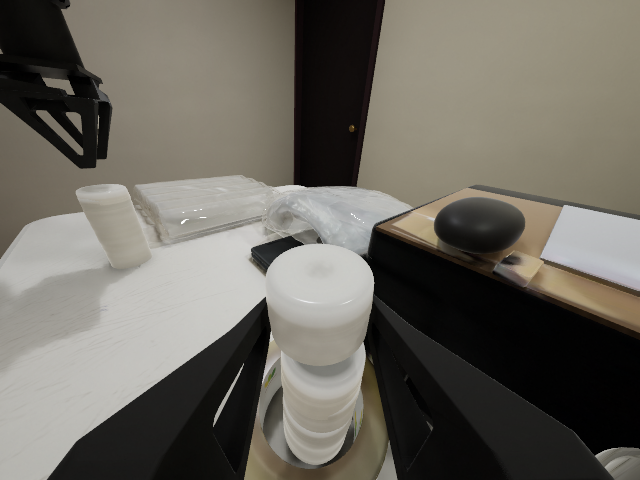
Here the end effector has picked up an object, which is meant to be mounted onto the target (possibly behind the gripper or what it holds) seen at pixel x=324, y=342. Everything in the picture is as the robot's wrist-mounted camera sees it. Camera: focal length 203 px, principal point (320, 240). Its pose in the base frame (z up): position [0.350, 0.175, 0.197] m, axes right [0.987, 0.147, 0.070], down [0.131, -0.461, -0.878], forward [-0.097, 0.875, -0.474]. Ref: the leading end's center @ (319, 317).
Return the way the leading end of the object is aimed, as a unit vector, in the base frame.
[0.05, 0.03, -1.00]

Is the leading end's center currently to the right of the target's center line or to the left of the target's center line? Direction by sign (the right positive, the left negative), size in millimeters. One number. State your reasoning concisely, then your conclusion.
Leading end at (319, 317), target at (324, 342)
Gap along the axis ≈ 22.3 mm
Pushed straight on, it lands at (316, 342)
Its miss has a component of 7.5 px to the left
Scale that way ≈ 1.62 px/mm
Offset = 7.5 / 1.62 = 4.6 mm
Final answer: -4.6

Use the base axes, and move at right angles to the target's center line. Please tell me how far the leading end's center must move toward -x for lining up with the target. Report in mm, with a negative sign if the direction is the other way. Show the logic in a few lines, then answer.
Move to the right ≈ 4.6 mm, along [1.00, 0.05, 0.00]
Move away from the viewer ≈ 0.6 mm, along [-0.05, 1.00, 0.00]
x: 4.6 × 1.0 + 0.6 × -0.05 = 4.6 mm
Final answer: -4.6

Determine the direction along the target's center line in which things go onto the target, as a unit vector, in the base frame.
[0.00, 0.00, -1.00]

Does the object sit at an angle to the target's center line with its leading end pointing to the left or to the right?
Right

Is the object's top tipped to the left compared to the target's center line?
Yes

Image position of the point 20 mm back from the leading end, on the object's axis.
(319, 290)

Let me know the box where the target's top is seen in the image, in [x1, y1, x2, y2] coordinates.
[283, 311, 363, 385]

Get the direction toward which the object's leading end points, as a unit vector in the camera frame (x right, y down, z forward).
[-0.01, 0.87, 0.49]

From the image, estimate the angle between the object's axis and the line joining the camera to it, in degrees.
40

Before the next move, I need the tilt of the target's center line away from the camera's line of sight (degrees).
35

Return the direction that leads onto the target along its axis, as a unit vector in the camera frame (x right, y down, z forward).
[-0.07, 0.88, 0.47]

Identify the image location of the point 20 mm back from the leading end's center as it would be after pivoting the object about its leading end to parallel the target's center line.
(321, 290)

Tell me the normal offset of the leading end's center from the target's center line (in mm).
4.7
